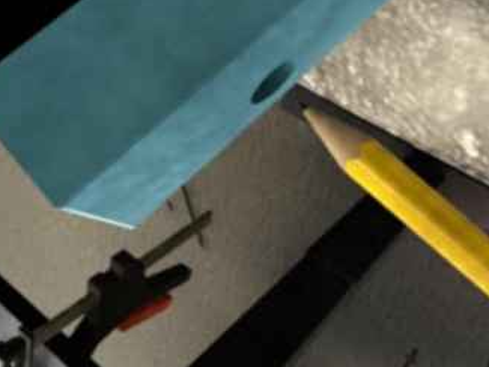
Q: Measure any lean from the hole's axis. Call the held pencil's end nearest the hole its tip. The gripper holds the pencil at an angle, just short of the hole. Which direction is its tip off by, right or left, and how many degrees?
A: Left, 4 degrees
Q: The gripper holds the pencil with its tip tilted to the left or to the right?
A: The tip is tilted to the left.
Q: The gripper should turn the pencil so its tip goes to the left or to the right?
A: So the tip goes to the right.
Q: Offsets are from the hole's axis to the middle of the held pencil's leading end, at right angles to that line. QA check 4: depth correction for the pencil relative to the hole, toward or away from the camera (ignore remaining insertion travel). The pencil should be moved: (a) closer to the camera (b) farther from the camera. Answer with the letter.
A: a
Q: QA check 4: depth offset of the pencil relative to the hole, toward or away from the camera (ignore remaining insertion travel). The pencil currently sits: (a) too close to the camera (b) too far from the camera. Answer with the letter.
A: b
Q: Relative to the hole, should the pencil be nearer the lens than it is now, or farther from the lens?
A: Nearer
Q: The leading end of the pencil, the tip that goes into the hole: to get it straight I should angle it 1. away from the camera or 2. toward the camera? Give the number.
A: 1
